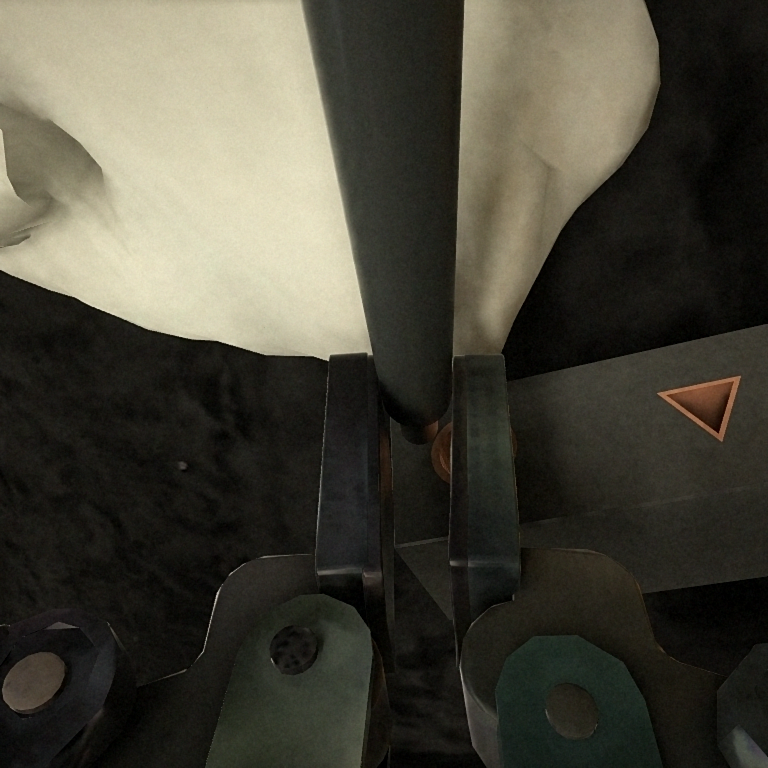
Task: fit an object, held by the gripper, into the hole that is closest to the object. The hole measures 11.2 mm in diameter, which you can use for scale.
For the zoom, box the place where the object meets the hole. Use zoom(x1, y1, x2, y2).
zoom(280, 190, 630, 540)
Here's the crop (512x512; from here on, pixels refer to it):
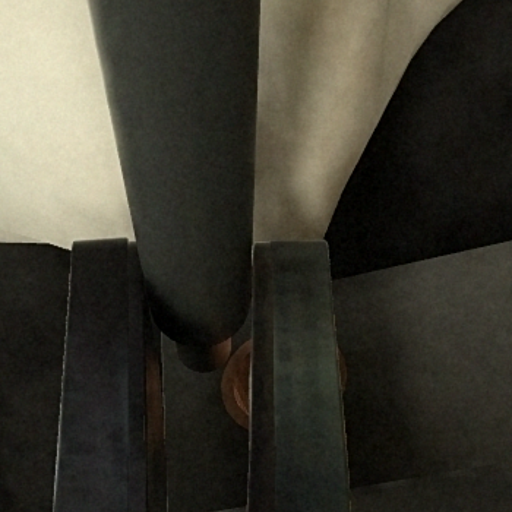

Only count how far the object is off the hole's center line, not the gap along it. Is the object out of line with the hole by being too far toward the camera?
No

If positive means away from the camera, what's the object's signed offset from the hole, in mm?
+6 mm

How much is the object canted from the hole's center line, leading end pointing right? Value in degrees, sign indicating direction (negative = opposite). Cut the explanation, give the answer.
-9

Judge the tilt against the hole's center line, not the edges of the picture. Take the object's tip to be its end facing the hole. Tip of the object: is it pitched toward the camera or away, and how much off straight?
Away, 18°

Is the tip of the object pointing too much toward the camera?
No

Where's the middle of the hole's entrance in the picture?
(282, 379)

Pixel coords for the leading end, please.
(203, 347)

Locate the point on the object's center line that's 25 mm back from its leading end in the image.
(195, 244)

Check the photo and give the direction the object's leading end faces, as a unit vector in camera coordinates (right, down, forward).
[0.08, 0.42, 0.90]

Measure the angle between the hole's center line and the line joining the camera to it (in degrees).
34

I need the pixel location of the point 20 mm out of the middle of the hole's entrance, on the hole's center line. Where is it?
(235, 270)

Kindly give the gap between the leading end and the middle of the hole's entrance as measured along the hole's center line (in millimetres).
4

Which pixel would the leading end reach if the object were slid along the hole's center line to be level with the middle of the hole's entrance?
(213, 366)

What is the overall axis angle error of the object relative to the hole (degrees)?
20
